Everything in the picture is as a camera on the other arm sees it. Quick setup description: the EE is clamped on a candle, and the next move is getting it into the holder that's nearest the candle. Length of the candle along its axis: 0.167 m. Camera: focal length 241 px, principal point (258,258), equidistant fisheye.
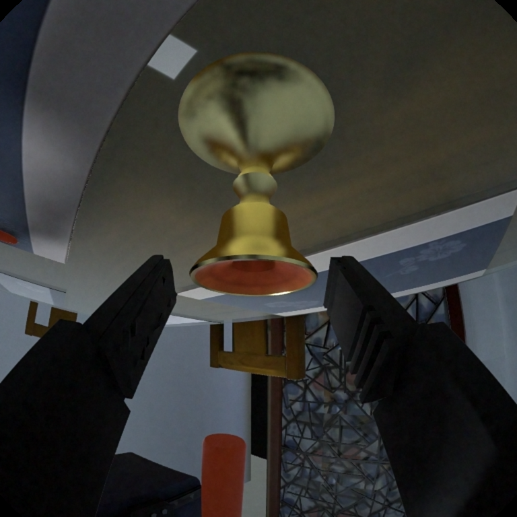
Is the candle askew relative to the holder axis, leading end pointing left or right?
Right
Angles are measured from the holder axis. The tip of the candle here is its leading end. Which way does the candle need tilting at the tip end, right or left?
Left
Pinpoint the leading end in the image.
(224,440)
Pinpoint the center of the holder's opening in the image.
(253,282)
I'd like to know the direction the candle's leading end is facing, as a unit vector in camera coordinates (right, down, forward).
[0.06, -0.94, 0.34]
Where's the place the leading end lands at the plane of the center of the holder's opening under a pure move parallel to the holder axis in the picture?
(227,282)
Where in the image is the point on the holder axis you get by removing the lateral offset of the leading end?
(252,442)
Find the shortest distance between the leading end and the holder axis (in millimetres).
7.2 mm
